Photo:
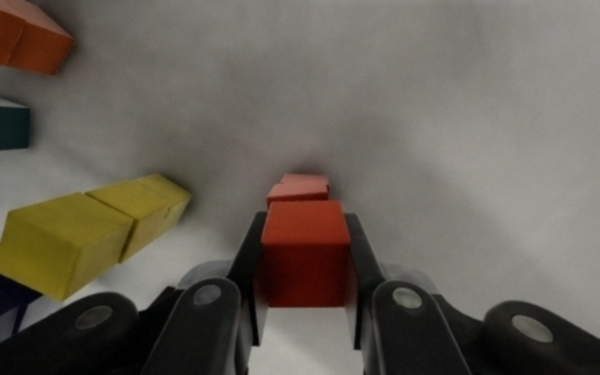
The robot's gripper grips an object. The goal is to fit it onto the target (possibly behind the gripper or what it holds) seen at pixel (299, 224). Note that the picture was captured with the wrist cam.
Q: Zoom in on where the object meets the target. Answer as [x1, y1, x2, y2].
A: [240, 160, 370, 290]
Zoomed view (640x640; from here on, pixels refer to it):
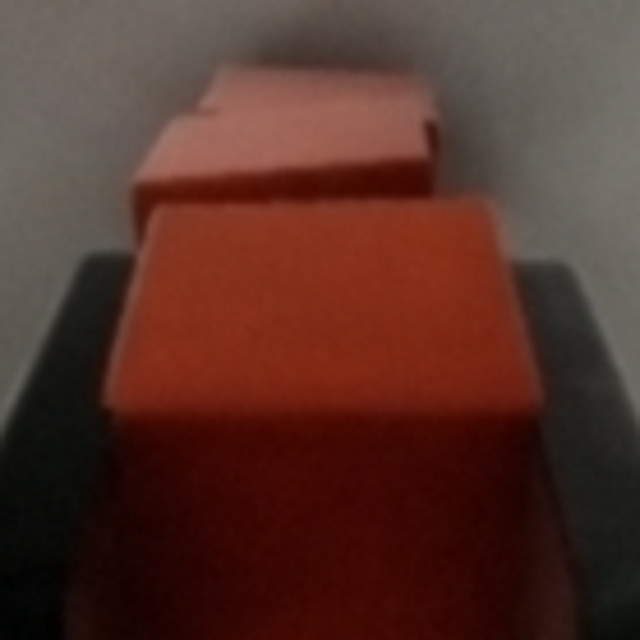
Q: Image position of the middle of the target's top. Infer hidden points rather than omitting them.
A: (294, 315)
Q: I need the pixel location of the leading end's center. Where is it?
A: (326, 342)
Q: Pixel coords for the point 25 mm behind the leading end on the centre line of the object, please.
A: (325, 576)
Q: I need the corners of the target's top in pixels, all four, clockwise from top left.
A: (125, 183), (433, 155), (456, 441), (164, 462)
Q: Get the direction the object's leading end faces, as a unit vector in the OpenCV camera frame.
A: [0.03, -0.41, 0.91]
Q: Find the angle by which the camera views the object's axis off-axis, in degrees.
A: 34°
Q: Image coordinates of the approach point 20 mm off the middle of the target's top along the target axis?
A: (280, 426)
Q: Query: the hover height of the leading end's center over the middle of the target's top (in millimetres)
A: 7.1 mm
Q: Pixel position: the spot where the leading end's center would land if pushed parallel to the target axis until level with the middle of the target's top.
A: (328, 308)
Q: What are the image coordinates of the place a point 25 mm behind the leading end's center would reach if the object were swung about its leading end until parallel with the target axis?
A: (317, 513)
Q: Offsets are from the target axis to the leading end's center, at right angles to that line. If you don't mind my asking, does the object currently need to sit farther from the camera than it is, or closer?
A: farther
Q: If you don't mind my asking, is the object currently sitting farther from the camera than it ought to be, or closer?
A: closer
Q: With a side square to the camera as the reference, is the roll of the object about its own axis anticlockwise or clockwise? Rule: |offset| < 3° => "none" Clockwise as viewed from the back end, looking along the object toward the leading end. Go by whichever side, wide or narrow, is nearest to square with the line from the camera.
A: none
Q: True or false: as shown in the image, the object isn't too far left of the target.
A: True
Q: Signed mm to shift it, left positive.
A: 2.8 mm
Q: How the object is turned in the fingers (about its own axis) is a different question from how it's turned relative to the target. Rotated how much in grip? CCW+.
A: +2°
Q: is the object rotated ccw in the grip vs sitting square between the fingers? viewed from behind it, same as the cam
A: yes
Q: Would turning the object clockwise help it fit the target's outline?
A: No.
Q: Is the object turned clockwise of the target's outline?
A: Yes.
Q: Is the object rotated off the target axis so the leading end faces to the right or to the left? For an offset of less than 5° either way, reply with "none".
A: none
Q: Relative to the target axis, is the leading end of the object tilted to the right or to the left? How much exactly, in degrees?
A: Left, 2°
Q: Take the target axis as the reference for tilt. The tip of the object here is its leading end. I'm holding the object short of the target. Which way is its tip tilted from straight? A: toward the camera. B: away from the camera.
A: A
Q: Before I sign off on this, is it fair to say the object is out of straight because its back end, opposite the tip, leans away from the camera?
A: Yes
